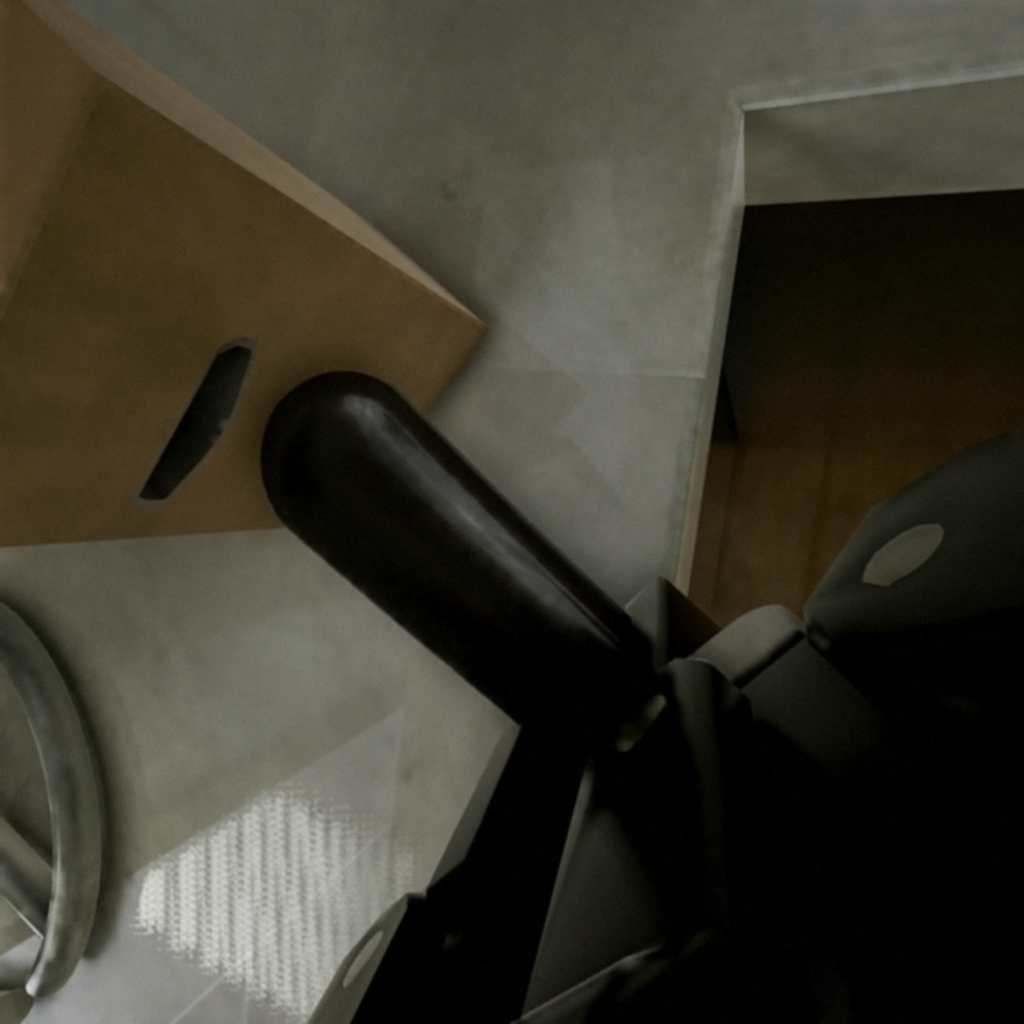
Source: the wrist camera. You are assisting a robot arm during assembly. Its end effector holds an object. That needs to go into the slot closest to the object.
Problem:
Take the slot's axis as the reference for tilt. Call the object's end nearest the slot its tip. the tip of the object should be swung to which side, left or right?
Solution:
right

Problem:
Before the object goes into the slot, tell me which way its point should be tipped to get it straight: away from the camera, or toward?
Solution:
Away

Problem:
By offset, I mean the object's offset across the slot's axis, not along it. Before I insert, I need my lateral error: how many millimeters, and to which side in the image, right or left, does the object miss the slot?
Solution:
9.2 mm, right

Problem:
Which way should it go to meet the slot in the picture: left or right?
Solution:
Left

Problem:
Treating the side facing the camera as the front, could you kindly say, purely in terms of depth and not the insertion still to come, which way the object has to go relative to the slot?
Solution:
Toward the back

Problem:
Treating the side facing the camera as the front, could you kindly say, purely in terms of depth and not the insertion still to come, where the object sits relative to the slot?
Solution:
In front of it
